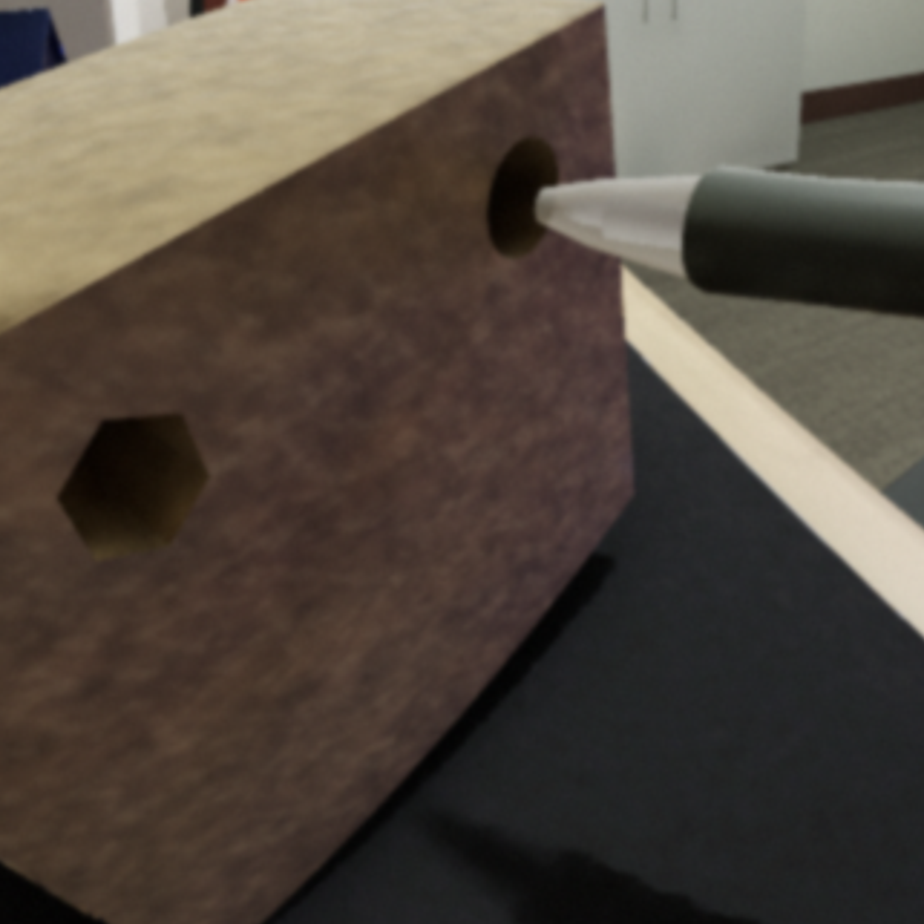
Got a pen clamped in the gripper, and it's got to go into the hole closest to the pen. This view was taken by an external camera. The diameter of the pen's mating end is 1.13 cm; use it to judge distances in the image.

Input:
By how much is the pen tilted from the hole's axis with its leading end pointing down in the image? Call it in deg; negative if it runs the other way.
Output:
3.8

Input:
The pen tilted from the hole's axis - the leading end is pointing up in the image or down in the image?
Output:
Down

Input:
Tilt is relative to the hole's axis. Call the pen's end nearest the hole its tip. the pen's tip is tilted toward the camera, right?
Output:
no

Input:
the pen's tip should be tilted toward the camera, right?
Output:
yes

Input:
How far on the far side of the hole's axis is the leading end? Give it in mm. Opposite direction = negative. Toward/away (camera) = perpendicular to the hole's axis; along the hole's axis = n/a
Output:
0.1

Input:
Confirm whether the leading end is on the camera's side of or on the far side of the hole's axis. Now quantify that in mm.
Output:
0.1 mm to the far side

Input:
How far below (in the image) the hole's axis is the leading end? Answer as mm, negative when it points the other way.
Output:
0.3

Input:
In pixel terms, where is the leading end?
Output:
(545, 205)

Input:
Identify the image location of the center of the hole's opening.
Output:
(525, 198)

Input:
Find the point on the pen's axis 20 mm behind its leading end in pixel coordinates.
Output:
(736, 232)

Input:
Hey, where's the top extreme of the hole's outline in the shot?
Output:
(539, 137)

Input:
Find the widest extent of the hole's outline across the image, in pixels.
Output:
126

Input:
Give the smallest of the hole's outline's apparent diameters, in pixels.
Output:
67

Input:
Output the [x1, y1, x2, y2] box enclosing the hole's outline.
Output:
[487, 136, 558, 259]

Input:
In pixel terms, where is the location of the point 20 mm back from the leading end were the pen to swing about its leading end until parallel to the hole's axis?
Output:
(735, 247)

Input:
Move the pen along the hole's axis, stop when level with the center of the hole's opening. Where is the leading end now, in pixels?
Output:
(524, 201)
